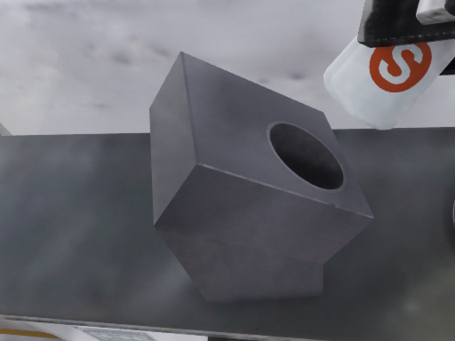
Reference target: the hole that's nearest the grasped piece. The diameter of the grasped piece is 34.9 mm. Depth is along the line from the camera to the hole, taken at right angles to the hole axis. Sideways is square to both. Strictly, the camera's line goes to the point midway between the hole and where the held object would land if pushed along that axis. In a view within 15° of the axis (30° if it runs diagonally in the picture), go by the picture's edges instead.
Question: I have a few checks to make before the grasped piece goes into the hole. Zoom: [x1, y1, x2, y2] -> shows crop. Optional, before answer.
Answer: [240, 20, 450, 230]
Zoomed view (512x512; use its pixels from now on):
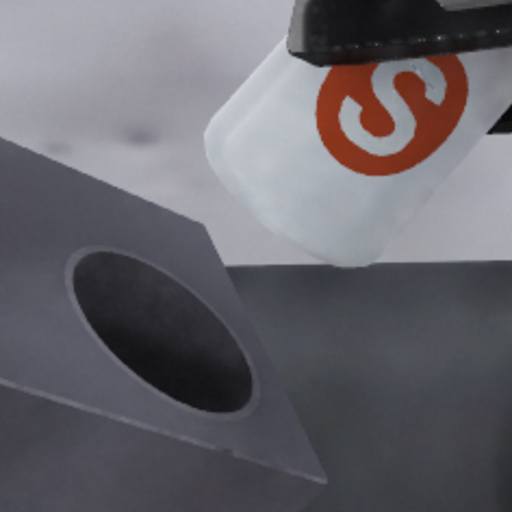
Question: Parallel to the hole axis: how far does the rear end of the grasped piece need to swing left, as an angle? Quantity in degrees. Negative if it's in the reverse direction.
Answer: 0
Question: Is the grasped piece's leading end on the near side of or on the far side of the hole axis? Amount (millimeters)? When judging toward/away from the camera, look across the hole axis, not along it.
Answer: Far side, 2 mm
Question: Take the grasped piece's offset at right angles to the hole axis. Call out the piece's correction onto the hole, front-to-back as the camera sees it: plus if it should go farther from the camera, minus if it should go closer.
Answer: -2 mm
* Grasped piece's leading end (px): (281, 202)
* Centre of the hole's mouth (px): (164, 328)
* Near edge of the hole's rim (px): (129, 368)
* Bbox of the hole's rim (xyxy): [72, 252, 252, 413]
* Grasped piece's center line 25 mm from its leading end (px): (390, 78)
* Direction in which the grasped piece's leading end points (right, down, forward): [-0.50, 0.67, 0.55]
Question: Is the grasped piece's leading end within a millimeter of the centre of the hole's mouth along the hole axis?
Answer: No
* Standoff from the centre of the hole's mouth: 30 mm
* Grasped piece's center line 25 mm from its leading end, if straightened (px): (391, 79)
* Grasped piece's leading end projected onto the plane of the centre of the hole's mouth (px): (170, 328)
